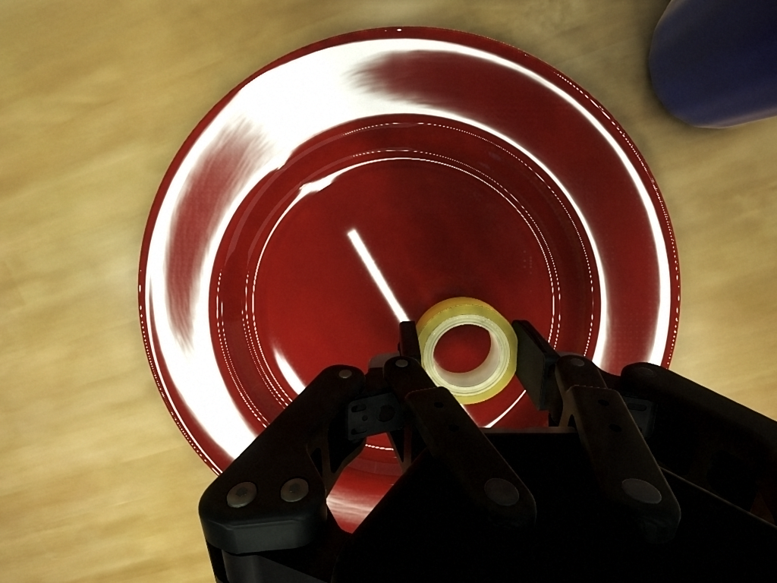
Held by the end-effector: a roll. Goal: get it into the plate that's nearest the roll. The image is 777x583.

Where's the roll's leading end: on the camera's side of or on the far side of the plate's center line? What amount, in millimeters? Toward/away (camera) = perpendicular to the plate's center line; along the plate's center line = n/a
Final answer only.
11.1 mm to the far side
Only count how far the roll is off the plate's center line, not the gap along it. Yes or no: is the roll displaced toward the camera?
No
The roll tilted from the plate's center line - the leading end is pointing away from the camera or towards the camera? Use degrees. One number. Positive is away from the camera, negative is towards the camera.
-1.5
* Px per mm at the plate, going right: 2.0
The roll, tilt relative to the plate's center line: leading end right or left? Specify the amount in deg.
2.8° left
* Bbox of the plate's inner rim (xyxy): [202, 106, 608, 498]
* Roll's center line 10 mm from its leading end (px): (464, 352)
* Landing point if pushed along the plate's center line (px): (456, 335)
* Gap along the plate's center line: 13.5 mm
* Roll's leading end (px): (460, 344)
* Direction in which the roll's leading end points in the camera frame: [0.00, -0.21, 0.98]
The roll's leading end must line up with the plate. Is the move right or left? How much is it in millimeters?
26.6 mm left
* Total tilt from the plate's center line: 3.2°
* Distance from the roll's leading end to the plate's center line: 28.8 mm
